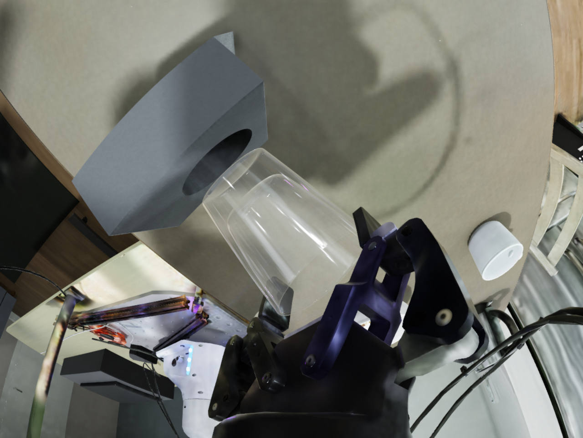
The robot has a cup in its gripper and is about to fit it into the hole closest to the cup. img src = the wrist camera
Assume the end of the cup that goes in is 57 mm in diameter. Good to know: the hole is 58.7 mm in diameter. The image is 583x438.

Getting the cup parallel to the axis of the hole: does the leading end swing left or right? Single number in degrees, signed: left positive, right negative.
0.5
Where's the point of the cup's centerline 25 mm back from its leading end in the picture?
(259, 205)
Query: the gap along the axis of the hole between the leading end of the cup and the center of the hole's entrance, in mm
13.4 mm
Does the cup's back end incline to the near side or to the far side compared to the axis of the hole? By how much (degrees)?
far side, 0.9°
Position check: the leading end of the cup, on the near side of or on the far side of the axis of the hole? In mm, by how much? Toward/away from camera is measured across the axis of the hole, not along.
Hard to tell from this view: probably between 9.0 mm to the near side and 2.0 mm to the far side. I'd look again from closer, or from another side.
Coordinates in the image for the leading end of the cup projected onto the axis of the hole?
(232, 178)
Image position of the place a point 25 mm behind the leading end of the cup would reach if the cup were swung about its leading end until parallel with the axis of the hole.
(260, 205)
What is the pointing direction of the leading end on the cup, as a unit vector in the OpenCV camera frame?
[-0.68, -0.73, -0.07]
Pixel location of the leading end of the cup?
(232, 176)
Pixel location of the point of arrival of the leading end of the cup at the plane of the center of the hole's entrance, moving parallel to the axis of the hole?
(217, 160)
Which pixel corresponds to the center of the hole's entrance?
(218, 163)
